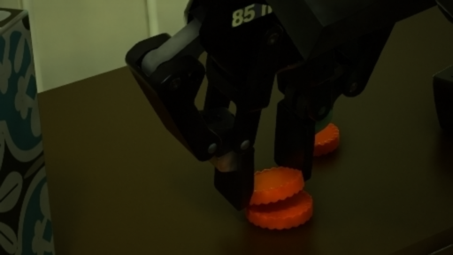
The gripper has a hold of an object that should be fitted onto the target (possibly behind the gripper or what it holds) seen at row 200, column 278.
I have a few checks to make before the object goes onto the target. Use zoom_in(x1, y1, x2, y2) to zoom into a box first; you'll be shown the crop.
zoom_in(210, 110, 340, 240)
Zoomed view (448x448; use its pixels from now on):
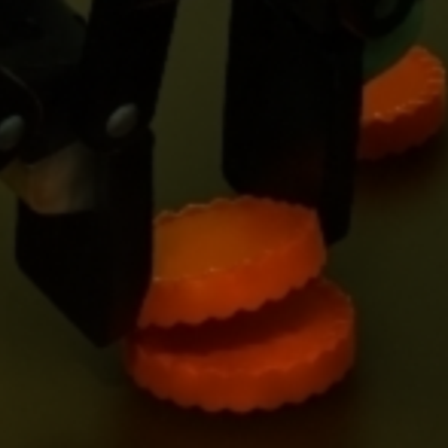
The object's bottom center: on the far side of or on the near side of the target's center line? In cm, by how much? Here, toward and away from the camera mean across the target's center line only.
near side, 0.08 cm
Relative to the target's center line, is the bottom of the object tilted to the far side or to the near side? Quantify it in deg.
near side, 9.5 degrees
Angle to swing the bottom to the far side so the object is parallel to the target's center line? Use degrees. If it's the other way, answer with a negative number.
+9.5
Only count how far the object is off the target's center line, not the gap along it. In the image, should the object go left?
No
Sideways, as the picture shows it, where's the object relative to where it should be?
Too far left
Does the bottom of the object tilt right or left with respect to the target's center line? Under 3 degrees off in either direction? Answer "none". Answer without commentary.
right
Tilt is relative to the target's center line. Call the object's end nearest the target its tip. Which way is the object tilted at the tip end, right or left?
Right
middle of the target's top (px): (237, 313)
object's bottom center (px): (213, 283)
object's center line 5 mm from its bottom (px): (205, 249)
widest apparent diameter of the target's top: 231 px
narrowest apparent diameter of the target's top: 112 px
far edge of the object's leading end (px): (216, 245)
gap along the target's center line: 0.52 cm
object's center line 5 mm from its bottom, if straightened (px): (212, 251)
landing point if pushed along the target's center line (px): (214, 316)
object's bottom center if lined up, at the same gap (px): (236, 280)
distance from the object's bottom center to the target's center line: 0.33 cm
